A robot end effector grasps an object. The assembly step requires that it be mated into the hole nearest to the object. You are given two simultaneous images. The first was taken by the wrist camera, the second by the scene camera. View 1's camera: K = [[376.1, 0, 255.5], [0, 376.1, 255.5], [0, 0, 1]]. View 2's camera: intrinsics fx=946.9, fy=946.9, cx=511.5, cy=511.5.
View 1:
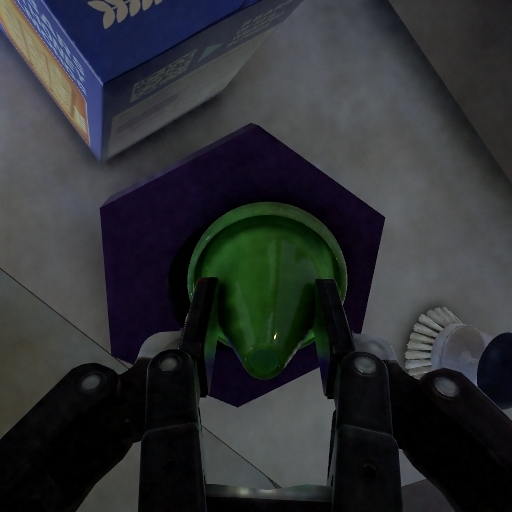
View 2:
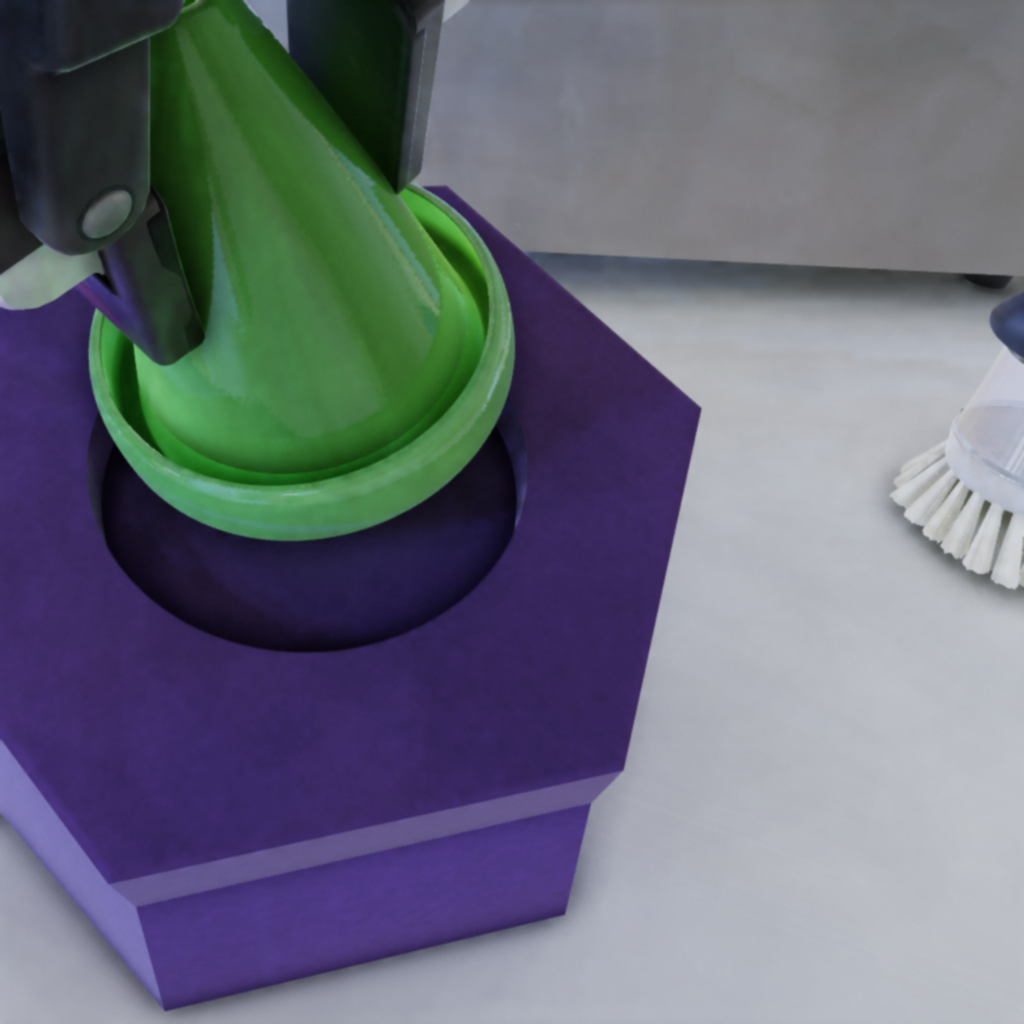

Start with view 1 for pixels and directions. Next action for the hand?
Swing the object's tail end 9 deg right and 8 deg farther from the camera, pivoting on its leading end. Shift the object 10.9 mm left and 6.6 mm farther from the camera. Then slide it straight in.
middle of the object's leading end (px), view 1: (267, 277)
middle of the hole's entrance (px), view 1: (246, 288)
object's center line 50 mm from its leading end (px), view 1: (266, 331)
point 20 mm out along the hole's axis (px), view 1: (252, 308)
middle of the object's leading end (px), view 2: (314, 359)
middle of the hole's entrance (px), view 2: (317, 450)
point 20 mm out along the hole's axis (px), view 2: (315, 380)
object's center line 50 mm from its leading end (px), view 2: (230, 132)
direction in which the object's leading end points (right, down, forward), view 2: [0.02, 0.43, 0.90]
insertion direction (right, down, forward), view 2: [-0.16, 0.50, 0.85]
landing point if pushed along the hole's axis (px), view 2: (315, 392)
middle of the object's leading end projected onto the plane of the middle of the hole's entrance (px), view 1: (263, 269)
